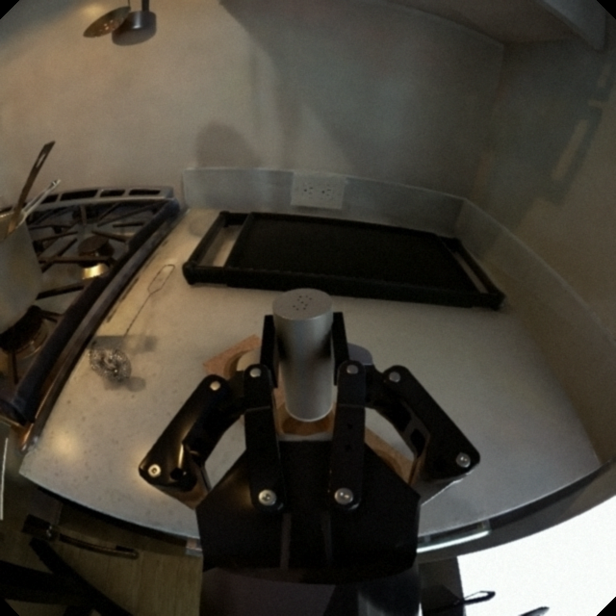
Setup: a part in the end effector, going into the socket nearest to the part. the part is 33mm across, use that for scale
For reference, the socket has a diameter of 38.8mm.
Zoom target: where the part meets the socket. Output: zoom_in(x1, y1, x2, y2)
zoom_in(220, 290, 470, 540)
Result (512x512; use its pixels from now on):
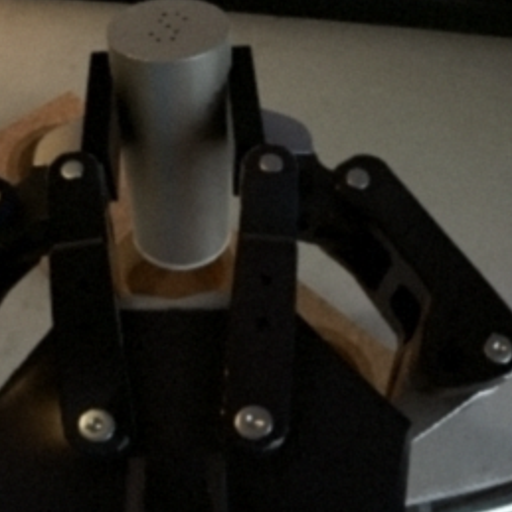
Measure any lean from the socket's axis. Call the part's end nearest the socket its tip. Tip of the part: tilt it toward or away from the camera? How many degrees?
Away, 7°
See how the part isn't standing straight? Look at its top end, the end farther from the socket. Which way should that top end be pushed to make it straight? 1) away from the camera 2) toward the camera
2
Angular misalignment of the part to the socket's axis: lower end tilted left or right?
right
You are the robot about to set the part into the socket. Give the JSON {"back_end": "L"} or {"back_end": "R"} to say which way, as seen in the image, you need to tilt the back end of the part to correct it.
{"back_end": "R"}
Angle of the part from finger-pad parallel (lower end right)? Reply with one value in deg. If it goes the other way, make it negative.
0
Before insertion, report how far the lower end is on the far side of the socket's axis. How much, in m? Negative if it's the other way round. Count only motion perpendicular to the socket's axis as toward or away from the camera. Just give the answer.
-0.0023
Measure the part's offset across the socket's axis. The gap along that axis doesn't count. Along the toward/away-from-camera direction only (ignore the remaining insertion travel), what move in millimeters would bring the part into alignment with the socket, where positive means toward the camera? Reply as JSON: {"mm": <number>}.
{"mm": -2.3}
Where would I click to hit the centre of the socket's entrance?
(174, 269)
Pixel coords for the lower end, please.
(181, 231)
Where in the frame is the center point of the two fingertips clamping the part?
(172, 68)
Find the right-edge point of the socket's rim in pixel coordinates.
(224, 278)
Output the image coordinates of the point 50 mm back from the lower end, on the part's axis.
(173, 117)
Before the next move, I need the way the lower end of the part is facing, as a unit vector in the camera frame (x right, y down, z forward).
[0.05, 0.85, 0.52]
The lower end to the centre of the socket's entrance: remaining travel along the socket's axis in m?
0.0322 m
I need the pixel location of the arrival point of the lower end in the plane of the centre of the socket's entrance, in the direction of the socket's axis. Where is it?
(173, 274)
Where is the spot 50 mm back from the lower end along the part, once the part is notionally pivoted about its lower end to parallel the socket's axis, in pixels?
(199, 135)
